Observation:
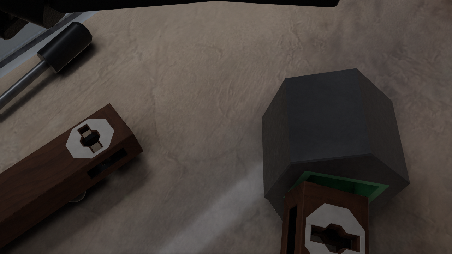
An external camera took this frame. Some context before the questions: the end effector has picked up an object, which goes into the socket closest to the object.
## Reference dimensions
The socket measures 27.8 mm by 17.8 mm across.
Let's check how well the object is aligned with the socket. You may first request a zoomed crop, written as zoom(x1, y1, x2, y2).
zoom(220, 84, 390, 254)
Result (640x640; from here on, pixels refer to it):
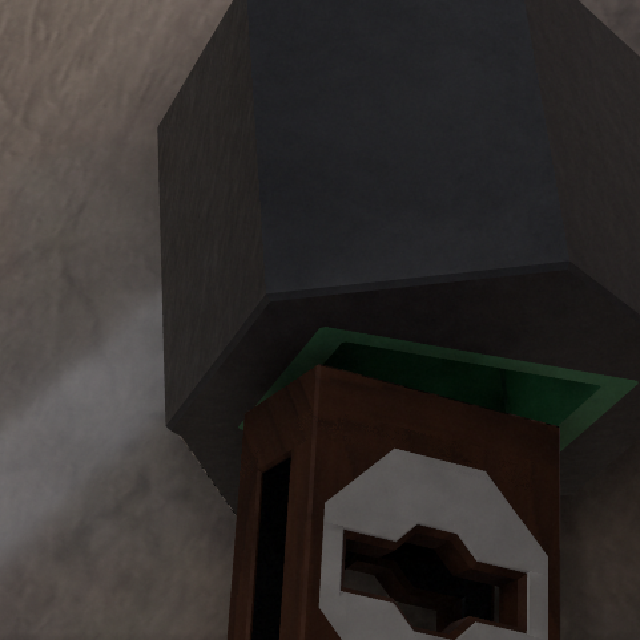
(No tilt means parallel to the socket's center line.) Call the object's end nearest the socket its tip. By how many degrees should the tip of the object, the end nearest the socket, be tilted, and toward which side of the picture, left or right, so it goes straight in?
8° to the left
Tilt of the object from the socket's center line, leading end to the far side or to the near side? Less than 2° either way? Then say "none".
near side
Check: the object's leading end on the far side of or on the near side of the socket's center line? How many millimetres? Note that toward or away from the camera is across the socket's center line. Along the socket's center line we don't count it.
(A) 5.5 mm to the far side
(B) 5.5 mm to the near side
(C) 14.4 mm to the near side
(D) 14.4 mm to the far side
B
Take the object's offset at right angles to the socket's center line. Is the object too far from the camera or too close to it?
Too close to the camera, by 5.5 mm.
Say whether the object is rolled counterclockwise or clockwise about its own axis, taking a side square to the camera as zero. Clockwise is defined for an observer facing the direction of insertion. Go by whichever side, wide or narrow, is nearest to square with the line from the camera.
clockwise
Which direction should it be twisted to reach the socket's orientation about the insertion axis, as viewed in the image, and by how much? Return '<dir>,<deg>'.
counterclockwise,4
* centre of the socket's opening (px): [433, 405]
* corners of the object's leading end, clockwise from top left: [243, 411], [317, 361], [562, 425], [473, 469]
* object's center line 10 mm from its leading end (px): [395, 517]
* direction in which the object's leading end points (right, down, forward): [0.13, -0.88, 0.46]
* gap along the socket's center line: 4.0 mm
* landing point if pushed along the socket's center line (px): [395, 382]
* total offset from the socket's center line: 6.5 mm
